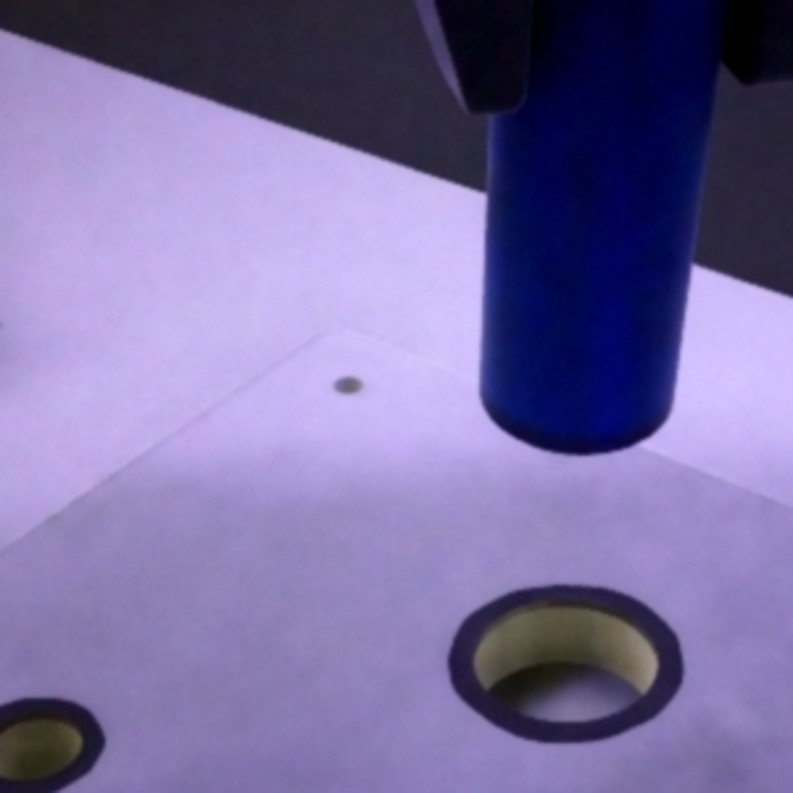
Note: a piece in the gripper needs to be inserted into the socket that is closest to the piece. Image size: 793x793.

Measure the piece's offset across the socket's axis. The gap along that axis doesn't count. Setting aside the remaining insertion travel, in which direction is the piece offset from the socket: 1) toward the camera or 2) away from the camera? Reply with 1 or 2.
1
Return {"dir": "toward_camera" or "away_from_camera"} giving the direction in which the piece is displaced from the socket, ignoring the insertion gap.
{"dir": "toward_camera"}
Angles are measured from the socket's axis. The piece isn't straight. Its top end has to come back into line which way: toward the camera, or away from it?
away
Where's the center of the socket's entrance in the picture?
(565, 658)
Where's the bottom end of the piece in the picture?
(575, 395)
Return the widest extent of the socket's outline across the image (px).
185 px
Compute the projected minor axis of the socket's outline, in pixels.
122 px
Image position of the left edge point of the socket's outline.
(472, 656)
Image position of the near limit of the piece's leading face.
(574, 459)
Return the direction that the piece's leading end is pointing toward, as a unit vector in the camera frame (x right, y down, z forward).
[-0.01, 0.69, 0.73]
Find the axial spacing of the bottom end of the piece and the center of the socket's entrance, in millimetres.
30.4 mm
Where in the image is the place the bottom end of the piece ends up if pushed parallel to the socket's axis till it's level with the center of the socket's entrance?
(569, 670)
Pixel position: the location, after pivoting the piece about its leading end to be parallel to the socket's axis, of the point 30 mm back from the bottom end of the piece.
(584, 46)
